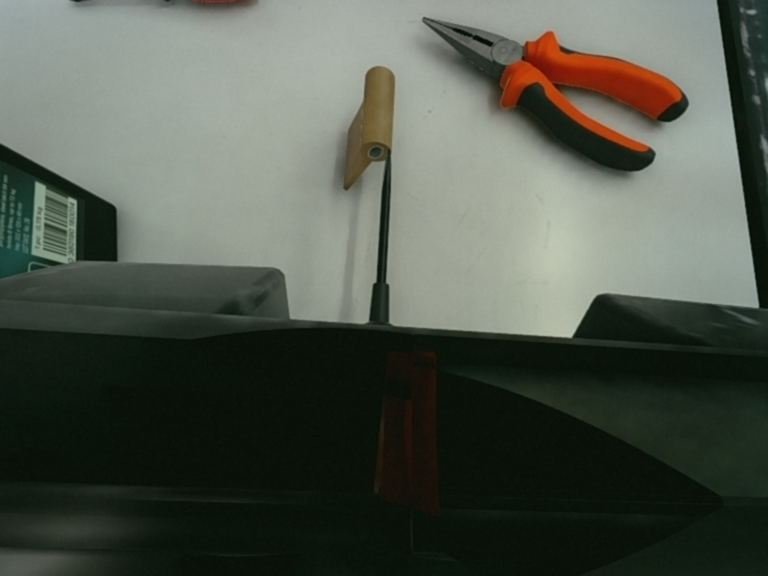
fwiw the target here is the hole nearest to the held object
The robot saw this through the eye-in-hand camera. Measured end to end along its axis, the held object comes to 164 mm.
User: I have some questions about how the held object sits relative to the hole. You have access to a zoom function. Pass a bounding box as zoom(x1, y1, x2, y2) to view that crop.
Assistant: zoom(340, 130, 440, 230)
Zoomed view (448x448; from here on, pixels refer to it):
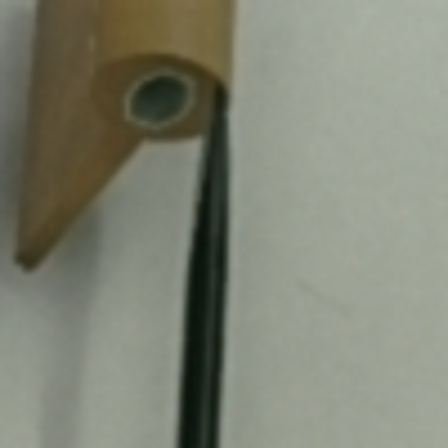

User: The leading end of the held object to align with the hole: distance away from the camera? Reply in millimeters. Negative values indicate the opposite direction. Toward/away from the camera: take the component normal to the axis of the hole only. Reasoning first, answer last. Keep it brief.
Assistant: Leading end at [216, 95], hole at [159, 100]
Gap along the axis ≈ 1.7 mm
Pushed straight in, it lands at [217, 81]
Its miss has a component of 22.3 px towards the camera
Scale that way ≈ 5.74 px/mm
Offset = 22.3 / 5.74 = 3.9 mm
Final answer: 3.9

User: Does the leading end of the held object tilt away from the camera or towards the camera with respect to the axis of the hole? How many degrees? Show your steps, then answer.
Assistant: If it were straight, the held object would be seen about 54° from end-on
It's seen about 54° from end-on
Its rear end leans 54 - 54 = 0°
Final answer: 0 degrees

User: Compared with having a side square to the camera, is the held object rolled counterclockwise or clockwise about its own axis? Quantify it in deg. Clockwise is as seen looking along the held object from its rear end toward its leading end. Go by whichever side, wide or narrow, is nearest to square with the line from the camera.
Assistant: Unclear from this view: probably between 35 degrees clockwise and 7 degrees clockwise. I'd look again from closer, or from another side.

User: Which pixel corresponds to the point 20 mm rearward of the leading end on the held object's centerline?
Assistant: [207, 262]
